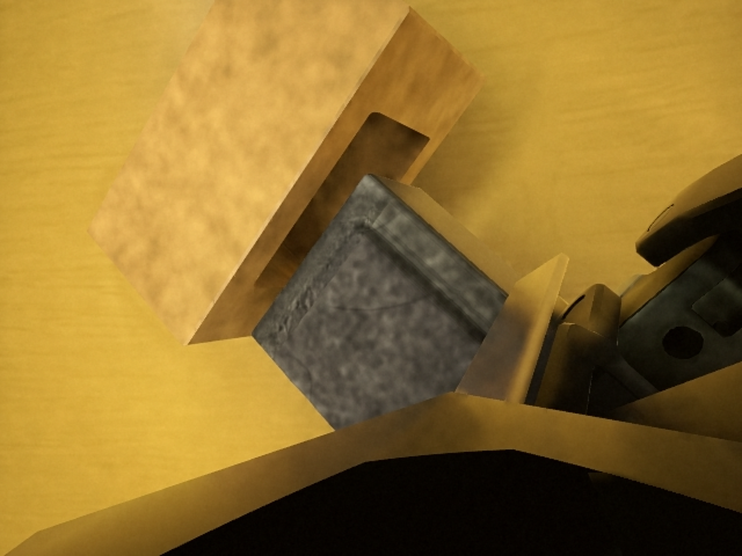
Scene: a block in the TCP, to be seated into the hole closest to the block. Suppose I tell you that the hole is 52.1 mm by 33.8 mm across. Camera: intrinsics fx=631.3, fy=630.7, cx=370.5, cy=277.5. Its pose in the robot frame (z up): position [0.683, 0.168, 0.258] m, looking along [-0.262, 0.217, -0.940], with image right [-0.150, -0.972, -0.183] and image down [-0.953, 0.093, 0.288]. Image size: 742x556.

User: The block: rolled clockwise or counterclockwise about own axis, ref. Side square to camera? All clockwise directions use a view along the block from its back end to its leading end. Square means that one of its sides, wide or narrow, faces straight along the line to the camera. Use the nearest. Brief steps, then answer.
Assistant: Across its leading end, its midline runs from (283, 329) to (394, 178)
Square to the camera, that would run from (266, 328) to (405, 188)
So it's rolled about 20° counterclockwise
Answer: Counterclockwise

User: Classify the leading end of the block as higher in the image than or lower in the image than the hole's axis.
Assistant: Lower

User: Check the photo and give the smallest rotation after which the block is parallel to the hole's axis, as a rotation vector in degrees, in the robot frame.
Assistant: [0, 0, 0]

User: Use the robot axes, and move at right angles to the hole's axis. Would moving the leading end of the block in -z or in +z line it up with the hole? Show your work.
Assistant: Move down in the image ≈ -10.4 mm, along [-0.59, 0.74, 0.32]
Move away from the camera ≈ -0.2 mm, along [-0.50, -0.03, -0.86]
z: -10.4 × 0.32 + -0.2 × -0.86 = -3.2 mm
Answer: -z

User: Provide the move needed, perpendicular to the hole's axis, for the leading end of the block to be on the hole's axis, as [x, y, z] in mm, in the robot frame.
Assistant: [6.3, -7.7, -3.1]

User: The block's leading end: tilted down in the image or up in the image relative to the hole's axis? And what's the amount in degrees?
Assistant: 0°

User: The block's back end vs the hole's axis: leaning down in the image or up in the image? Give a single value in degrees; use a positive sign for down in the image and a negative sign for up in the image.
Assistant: 0

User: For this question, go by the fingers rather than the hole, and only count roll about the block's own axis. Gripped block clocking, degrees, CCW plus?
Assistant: +8°

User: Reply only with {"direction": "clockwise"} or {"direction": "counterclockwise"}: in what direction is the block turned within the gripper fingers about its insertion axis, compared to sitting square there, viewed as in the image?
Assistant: {"direction": "counterclockwise"}
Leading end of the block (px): (336, 257)
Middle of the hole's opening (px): (344, 210)
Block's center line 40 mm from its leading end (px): (449, 369)
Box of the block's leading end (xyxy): [245, 169, 419, 334]
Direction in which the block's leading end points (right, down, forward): [-0.67, -0.66, 0.34]
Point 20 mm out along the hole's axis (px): (398, 259)
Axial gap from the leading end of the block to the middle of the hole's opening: 7.3 mm
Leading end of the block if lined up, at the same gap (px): (364, 227)
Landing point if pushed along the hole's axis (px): (317, 239)
